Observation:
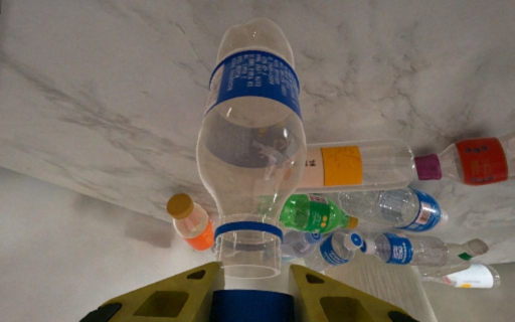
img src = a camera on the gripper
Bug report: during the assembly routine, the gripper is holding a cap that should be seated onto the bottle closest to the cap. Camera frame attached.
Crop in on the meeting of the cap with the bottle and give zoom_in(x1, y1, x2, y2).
zoom_in(150, 182, 290, 322)
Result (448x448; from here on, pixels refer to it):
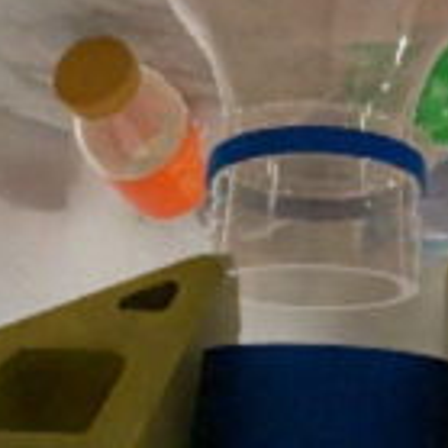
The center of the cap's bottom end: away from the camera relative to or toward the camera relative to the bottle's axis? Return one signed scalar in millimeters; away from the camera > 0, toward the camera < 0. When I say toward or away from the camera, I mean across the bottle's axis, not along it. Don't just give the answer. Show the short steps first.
Leading end at (326, 364), bottle at (312, 291)
Gap along the axis ≈ 7.8 mm
Pushed straight on, it lands at (329, 282)
Its miss has a component of 8.9 px toward the camera
Scale that way ≈ 1.8 px/mm
Offset = 8.9 / 1.8 = 4.9 mm
Answer: -4.9
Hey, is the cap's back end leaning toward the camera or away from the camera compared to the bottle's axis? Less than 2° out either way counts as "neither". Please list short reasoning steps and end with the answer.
If it were straight, the cap would be seen about 84° from end-on
It's seen about 84° from end-on
Its back end leans 84 - 84 = 0°
Answer: neither
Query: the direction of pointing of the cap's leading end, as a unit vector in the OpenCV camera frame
[0.04, -0.79, 0.61]
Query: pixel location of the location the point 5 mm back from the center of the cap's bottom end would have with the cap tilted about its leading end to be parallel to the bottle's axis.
(324, 422)
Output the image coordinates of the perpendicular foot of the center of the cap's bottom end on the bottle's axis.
(308, 369)
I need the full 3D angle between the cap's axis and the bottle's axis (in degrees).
1°
